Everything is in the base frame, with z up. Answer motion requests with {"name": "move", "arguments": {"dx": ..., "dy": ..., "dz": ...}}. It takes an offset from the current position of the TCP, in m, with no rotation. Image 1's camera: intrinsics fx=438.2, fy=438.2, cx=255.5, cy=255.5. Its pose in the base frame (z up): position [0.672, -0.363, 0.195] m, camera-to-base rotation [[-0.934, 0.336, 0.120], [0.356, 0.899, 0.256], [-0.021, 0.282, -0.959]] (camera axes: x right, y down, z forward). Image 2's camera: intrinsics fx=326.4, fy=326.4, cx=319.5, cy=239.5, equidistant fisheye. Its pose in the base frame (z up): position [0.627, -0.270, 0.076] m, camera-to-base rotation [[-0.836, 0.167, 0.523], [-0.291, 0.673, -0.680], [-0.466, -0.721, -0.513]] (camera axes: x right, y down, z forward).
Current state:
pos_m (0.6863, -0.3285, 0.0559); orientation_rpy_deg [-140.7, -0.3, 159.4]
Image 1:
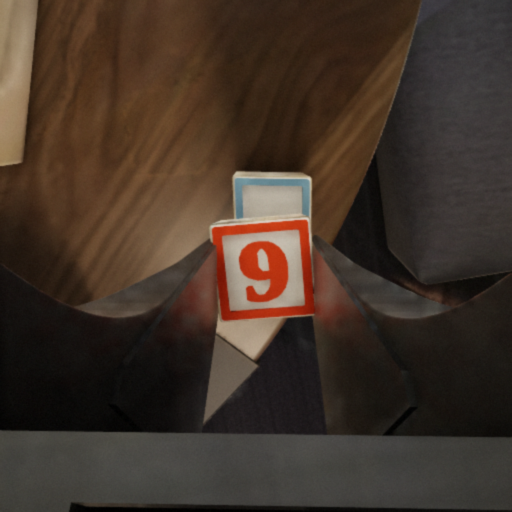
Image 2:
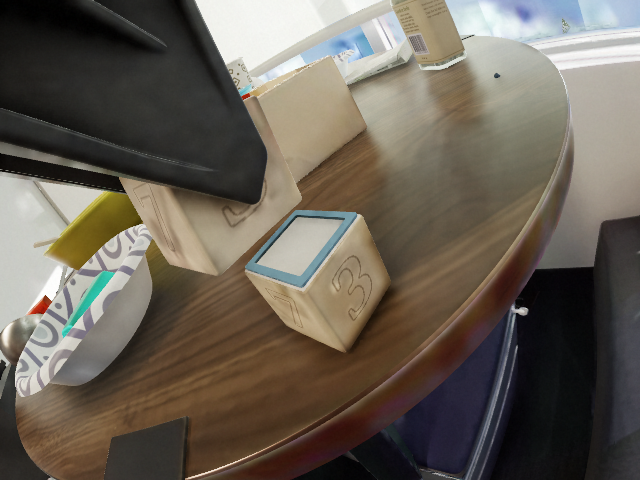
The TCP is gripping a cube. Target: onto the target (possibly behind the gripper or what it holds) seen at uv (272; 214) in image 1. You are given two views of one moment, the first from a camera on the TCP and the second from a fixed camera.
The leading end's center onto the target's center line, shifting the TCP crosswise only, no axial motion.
{"name": "move", "arguments": {"dx": -0.0074, "dy": -0.0112, "dz": 0.0000}}

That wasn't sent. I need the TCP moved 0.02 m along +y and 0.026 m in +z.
{"name": "move", "arguments": {"dx": 0.0000, "dy": 0.0200, "dz": 0.0260}}

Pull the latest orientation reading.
[-140.7, -0.3, 159.4]
